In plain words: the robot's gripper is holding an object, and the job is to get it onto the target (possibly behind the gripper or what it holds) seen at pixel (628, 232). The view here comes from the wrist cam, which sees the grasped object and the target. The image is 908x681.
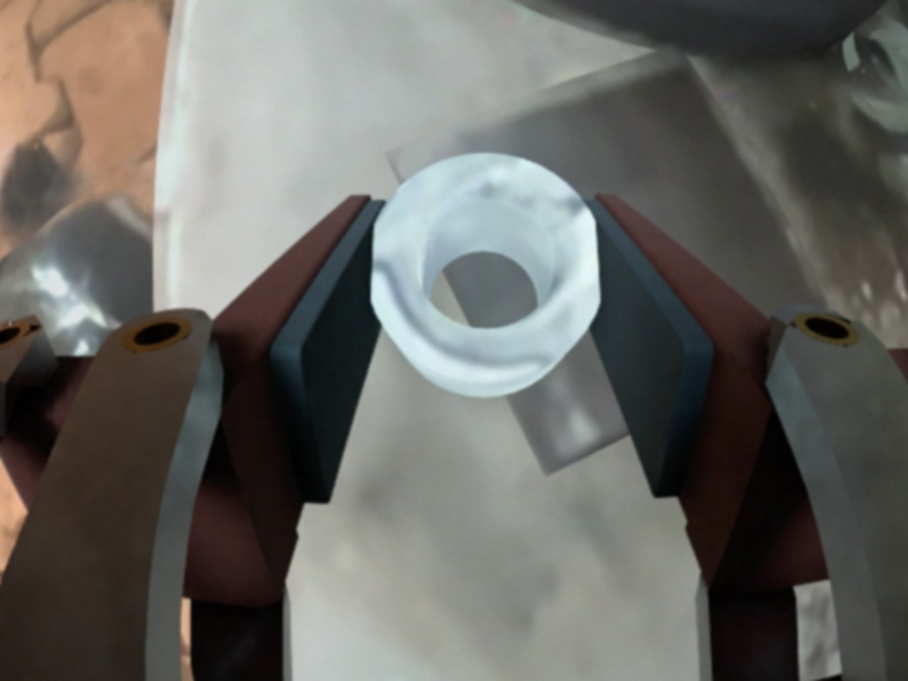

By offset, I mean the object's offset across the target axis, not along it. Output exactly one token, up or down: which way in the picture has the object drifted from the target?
down
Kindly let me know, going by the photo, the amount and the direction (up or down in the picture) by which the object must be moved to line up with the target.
Up, 18.8 mm
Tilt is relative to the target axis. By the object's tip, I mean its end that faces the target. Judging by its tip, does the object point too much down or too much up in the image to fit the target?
down
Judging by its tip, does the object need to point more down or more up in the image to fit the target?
up
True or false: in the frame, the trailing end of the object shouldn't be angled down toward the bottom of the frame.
False
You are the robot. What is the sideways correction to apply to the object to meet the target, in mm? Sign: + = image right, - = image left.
+33.7 mm
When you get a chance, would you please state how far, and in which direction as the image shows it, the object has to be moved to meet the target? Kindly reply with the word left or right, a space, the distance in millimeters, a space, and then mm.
right 33.7 mm
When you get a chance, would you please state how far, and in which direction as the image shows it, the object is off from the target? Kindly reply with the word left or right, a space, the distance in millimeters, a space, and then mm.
left 33.7 mm
